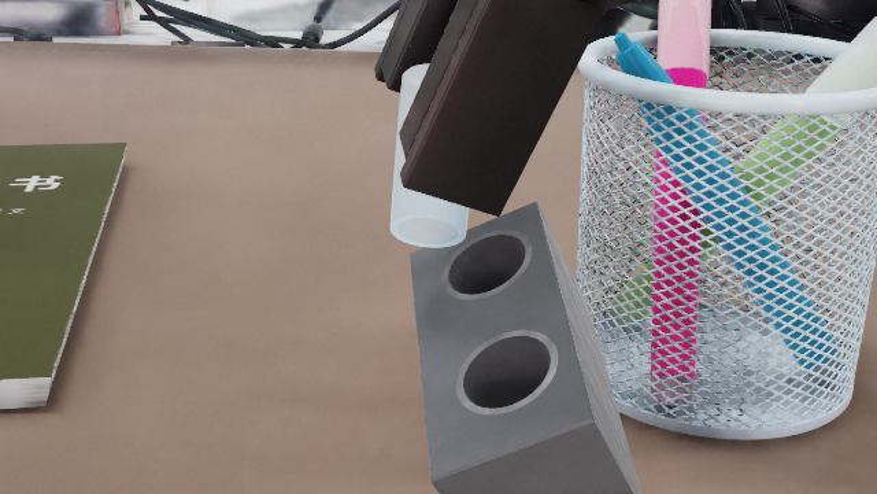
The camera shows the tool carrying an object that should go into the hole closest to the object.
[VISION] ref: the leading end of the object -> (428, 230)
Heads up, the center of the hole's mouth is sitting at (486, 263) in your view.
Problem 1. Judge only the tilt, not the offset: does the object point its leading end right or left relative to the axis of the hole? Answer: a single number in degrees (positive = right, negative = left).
-32

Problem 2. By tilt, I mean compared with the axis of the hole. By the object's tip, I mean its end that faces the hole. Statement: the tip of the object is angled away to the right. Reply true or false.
false
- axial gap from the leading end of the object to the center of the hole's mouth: 13.7 mm
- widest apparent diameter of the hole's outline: 84 px
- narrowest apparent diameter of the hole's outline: 50 px
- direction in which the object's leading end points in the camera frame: [-0.09, 0.90, 0.43]
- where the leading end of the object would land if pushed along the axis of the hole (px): (455, 278)
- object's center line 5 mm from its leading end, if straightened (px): (417, 212)

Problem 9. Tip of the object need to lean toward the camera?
No

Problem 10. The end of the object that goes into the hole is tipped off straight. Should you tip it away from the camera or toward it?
away
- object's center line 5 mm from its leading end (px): (430, 208)
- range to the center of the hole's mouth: 23.5 cm
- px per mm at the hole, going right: 4.8
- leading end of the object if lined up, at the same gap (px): (460, 216)
